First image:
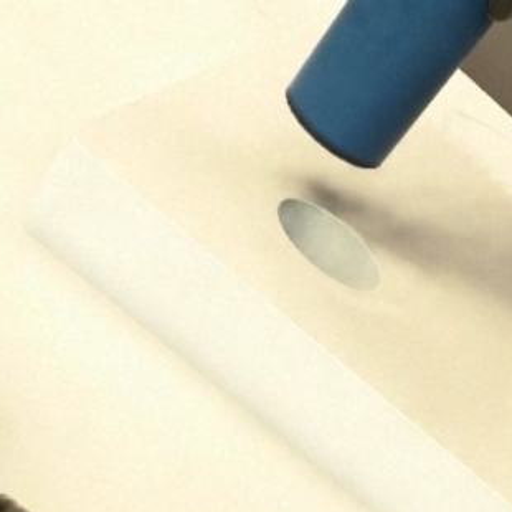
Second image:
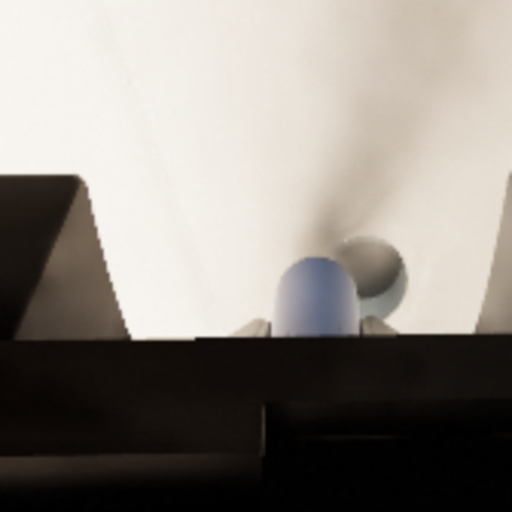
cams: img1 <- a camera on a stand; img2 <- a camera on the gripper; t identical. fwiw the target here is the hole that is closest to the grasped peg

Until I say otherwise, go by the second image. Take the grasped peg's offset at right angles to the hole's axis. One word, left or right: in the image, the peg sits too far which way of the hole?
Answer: left
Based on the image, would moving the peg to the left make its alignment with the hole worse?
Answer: Yes
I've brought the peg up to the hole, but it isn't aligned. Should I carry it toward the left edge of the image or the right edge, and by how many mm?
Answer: The right edge, 10.0 mm
